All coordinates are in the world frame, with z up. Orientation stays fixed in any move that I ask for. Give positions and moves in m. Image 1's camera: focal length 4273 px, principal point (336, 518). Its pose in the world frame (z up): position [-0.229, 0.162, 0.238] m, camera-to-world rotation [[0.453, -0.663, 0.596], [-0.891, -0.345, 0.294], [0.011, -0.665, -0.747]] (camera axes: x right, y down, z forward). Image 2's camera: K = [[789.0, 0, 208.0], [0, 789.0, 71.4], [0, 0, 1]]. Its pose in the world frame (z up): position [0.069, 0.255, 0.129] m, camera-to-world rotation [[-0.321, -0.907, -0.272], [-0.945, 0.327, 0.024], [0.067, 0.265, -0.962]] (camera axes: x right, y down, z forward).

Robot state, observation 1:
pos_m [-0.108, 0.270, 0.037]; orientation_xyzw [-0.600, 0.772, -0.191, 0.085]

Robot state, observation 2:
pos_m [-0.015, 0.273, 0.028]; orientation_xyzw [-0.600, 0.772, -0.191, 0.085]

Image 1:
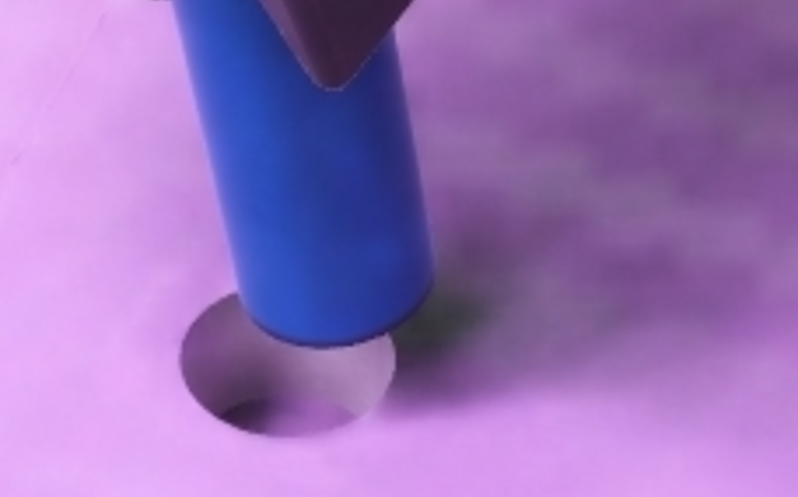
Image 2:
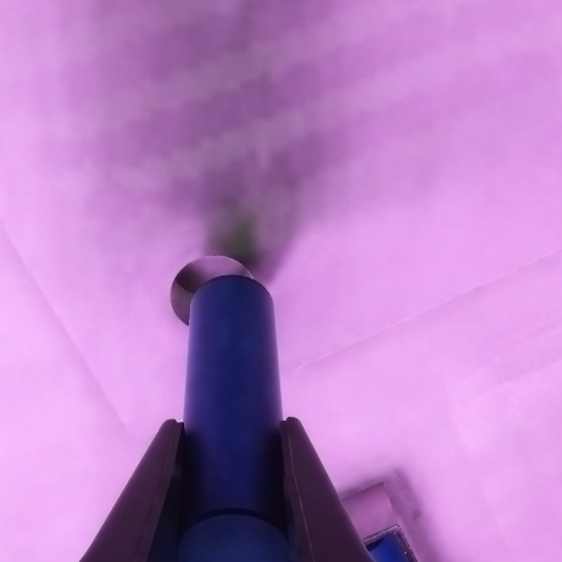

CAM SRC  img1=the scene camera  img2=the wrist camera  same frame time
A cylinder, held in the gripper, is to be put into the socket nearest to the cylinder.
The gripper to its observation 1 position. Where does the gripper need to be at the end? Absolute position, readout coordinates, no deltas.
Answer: [-0.108, 0.270, 0.037]

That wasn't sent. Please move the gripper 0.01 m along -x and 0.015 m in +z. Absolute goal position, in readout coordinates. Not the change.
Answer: [-0.025, 0.273, 0.043]
